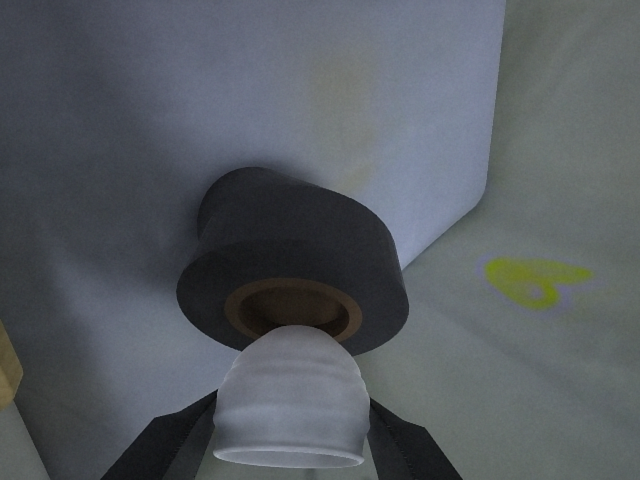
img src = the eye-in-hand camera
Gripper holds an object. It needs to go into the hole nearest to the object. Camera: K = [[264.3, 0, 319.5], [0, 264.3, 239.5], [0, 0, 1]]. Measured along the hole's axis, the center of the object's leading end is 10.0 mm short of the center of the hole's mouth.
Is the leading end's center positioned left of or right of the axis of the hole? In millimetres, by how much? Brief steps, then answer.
Leading end at [299, 339], hole at [293, 319]
Gap along the axis ≈ 10.0 mm
Pushed straight in, it lands at [301, 320]
Its miss has a component of 7.5 px right
Scale that way ≈ 1.98 px/mm
Offset = 7.5 / 1.98 = 3.8 mm
Answer: right, 3.8 mm
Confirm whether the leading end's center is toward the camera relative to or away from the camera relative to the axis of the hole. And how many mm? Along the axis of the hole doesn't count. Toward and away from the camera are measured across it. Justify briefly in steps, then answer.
Leading end at [299, 339], hole at [293, 319]
Gap along the axis ≈ 10.0 mm
Pushed straight in, it lands at [301, 320]
Its miss has a component of 0.7 px away from the camera
Scale that way ≈ 0.98 px/mm
Offset = 0.7 / 0.98 = 0.7 mm
Answer: away, 0.7 mm
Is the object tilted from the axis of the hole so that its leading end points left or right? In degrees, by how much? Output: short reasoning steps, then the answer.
Leading end at [299, 339]
30 mm back along its center line: [293, 412]
If it were straight, that would be at [292, 412]
The difference has a component of 0.6 px right
At about 2.5 px/mm, that's 0.6 / 2.5 = 0.2 mm
Its back end leans asin(0.2 / 30) = 0° that way
Answer: 0°
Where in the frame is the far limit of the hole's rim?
[291, 343]
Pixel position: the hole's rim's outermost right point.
[348, 323]
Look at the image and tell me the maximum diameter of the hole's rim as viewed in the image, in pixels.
112 px
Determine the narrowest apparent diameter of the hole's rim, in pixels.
56 px
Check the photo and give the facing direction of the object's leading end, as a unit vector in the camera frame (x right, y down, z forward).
[0.03, -0.71, 0.71]
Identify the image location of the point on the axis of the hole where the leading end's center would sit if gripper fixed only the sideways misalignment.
[291, 338]
